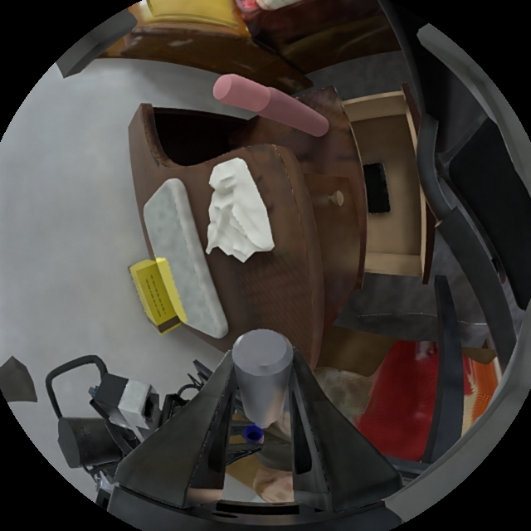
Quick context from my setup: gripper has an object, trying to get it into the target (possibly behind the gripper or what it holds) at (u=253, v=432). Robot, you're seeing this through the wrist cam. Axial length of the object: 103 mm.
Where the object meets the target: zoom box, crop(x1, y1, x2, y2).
crop(230, 380, 330, 480)
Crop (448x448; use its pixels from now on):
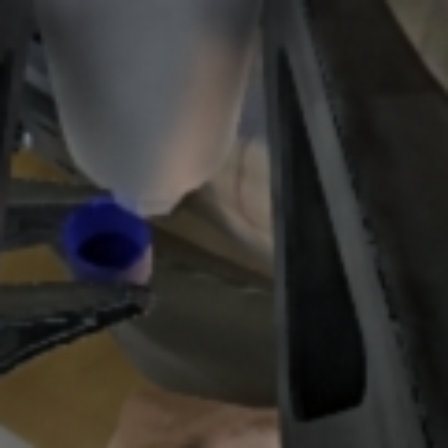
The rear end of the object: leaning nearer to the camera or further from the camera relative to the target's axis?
nearer
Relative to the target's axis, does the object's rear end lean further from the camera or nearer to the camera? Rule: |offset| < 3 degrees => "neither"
nearer
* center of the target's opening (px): (106, 235)
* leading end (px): (148, 183)
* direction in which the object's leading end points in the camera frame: [0.00, 0.88, 0.47]
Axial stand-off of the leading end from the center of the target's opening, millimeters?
Can't tell exactly at this size: roughly 20 to 41 mm. A closer look would help.
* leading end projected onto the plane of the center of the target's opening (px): (148, 228)
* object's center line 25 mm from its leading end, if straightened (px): (147, 128)
